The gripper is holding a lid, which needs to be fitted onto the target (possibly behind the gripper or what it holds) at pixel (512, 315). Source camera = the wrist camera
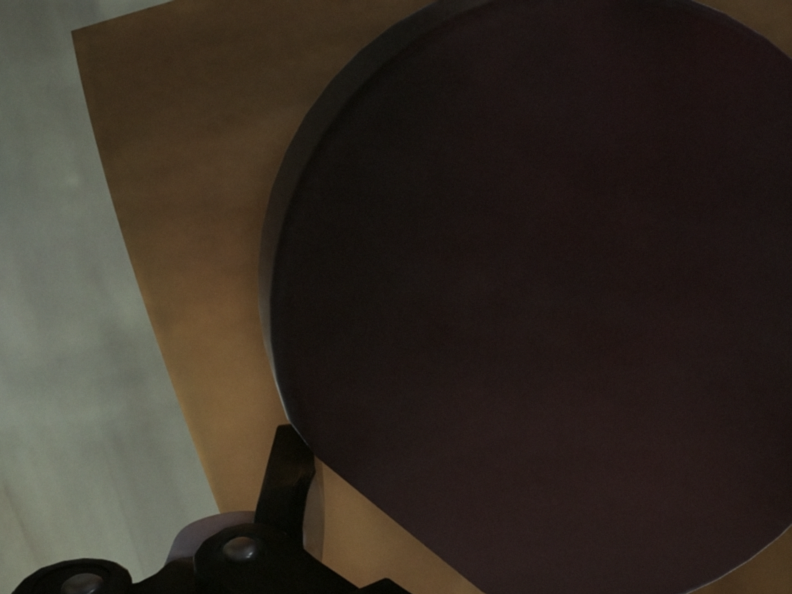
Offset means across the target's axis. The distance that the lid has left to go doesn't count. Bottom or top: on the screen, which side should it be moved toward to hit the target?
bottom
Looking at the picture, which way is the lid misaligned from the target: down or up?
Up
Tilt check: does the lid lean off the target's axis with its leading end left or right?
Right
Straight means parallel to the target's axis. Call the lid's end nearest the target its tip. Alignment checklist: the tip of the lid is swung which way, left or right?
right
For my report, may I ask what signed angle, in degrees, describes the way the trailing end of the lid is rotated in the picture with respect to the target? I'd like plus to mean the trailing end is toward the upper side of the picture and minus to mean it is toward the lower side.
-5°
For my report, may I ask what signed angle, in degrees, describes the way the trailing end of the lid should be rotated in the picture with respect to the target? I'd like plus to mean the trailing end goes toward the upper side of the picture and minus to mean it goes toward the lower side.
+5°
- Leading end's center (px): x=542, y=297
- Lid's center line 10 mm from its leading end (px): x=556, y=316
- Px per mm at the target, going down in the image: 4.7
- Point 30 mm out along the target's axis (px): x=557, y=352
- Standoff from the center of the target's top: 33.5 mm
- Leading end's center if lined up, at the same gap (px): x=564, y=357
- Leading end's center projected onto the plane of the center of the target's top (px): x=494, y=266
